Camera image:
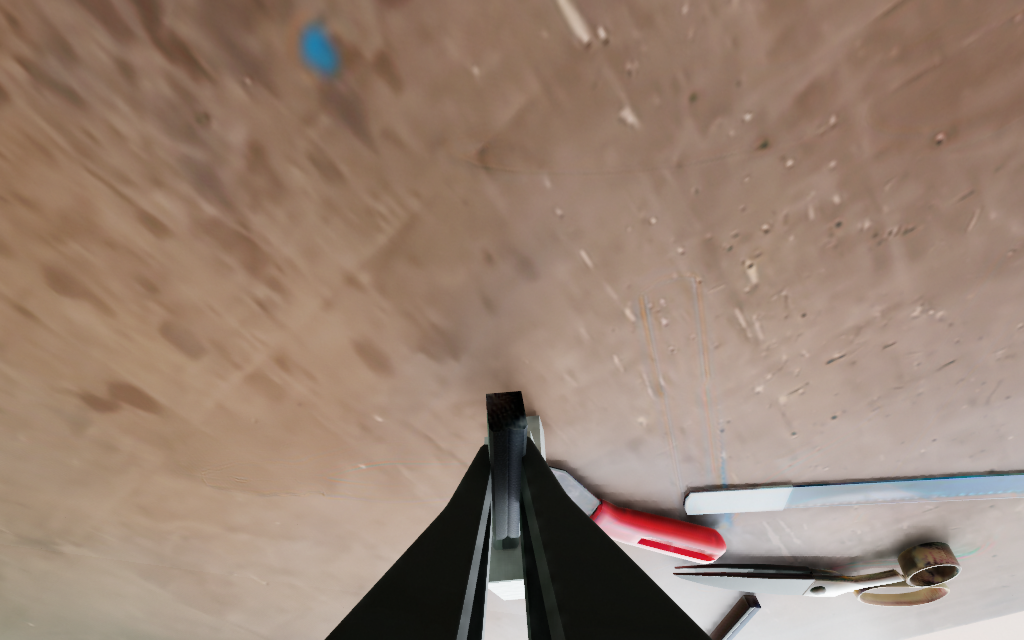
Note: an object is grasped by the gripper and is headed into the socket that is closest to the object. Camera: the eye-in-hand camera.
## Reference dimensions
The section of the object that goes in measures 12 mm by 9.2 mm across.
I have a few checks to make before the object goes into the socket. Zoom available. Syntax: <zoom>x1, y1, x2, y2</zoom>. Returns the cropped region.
<zoom>420, 430, 600, 610</zoom>
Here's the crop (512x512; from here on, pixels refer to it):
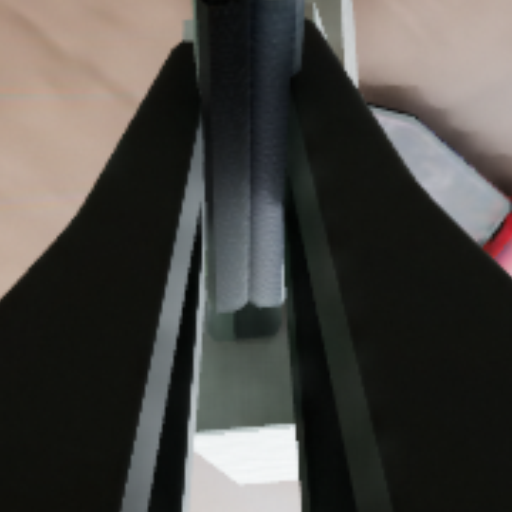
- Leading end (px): (243, 256)
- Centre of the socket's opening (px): (243, 284)
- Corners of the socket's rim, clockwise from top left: (206, 237), (277, 229), (282, 335), (206, 343)
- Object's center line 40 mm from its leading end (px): (245, 67)
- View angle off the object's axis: 23°
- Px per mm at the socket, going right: 7.3
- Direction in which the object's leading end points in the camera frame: [-0.02, 0.79, 0.62]
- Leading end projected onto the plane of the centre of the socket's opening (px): (274, 303)
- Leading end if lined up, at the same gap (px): (209, 236)
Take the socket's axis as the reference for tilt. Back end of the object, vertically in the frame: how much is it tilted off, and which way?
7°, up
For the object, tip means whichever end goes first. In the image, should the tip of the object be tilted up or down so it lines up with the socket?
up
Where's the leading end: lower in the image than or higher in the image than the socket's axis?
Lower
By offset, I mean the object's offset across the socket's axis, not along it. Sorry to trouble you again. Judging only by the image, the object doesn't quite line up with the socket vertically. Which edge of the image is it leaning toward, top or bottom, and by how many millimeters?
Bottom, 2.5 mm
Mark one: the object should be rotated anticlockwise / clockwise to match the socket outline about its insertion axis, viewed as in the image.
clockwise
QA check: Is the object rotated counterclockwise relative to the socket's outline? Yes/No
Yes
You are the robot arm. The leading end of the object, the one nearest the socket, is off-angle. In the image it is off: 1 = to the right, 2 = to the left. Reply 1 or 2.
2
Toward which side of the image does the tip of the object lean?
Left
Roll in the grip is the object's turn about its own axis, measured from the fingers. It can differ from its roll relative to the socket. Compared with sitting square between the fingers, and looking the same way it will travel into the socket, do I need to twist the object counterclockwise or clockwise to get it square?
clockwise
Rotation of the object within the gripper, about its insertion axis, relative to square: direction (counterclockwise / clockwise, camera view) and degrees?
counterclockwise, 6°
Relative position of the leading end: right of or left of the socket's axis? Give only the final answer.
Right
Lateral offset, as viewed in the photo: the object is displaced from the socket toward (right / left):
Right
